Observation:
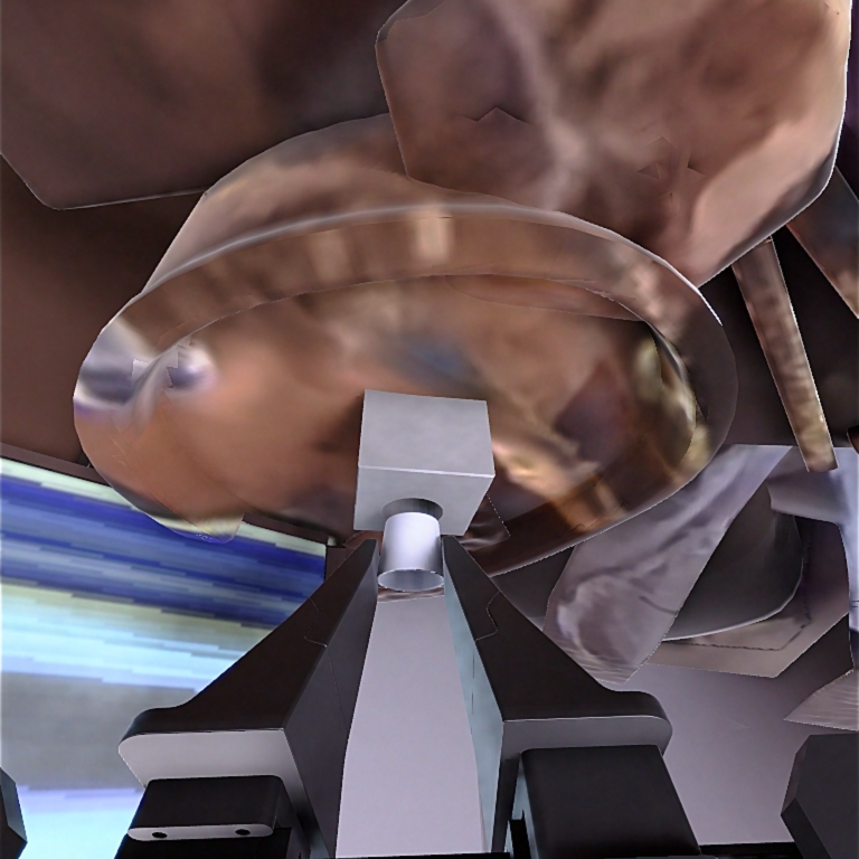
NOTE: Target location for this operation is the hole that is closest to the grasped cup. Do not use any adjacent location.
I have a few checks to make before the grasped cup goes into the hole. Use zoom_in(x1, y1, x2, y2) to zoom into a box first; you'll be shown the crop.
zoom_in(320, 420, 500, 600)
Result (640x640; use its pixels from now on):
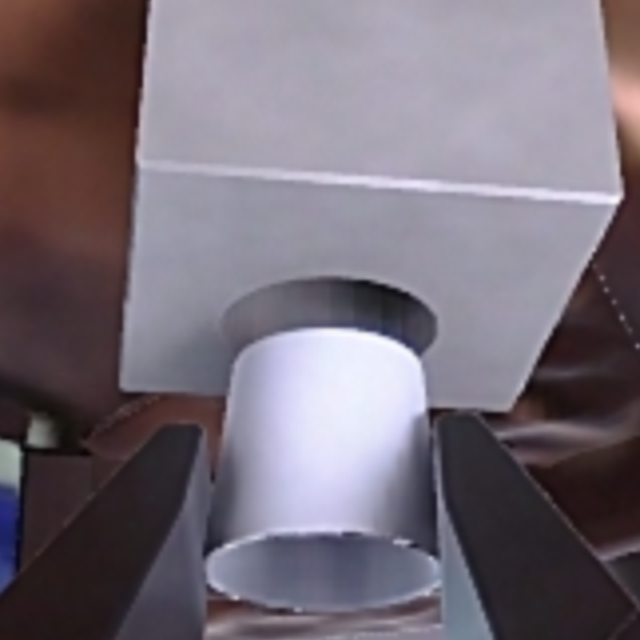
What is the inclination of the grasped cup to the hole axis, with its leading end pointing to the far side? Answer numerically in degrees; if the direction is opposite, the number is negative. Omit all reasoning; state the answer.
-1
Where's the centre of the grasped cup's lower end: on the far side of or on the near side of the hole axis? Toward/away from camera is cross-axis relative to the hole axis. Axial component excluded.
near side
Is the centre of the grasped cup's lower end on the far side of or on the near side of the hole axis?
near side
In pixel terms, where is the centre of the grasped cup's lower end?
(328, 368)
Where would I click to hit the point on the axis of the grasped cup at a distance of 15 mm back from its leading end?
(324, 523)
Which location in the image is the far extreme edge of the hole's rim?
(328, 379)
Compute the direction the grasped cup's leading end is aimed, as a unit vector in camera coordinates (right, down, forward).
[0.00, -0.81, 0.59]
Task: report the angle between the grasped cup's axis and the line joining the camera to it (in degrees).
65°
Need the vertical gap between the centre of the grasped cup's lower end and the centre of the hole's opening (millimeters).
6 mm
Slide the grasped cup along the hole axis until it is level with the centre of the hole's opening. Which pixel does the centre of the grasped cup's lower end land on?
(328, 310)
